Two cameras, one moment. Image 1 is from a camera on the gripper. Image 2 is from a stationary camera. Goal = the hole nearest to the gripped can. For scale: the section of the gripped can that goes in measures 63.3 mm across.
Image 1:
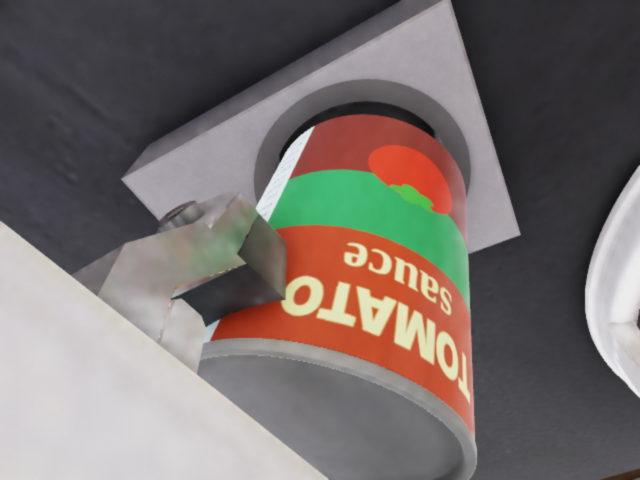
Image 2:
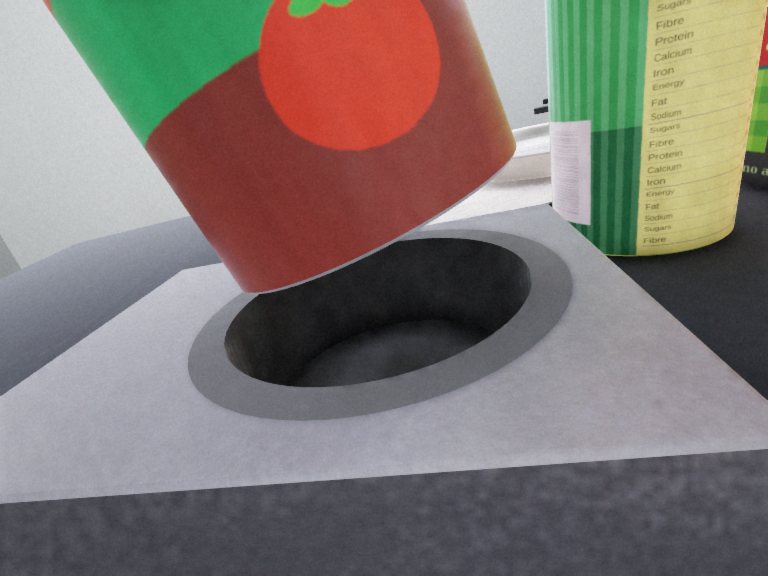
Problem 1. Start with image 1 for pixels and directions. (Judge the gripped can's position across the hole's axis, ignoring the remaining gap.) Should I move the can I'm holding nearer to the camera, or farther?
I should move it farther.
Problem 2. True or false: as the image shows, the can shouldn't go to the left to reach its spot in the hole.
False
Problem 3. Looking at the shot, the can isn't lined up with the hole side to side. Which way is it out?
Right
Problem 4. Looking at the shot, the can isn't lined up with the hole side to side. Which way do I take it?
Left
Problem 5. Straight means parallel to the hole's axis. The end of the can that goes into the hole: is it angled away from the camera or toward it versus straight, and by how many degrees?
Toward the camera, 5°
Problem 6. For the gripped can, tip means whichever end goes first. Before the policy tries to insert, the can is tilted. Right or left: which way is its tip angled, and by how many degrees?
Right, 14 degrees
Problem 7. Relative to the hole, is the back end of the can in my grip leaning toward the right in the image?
No
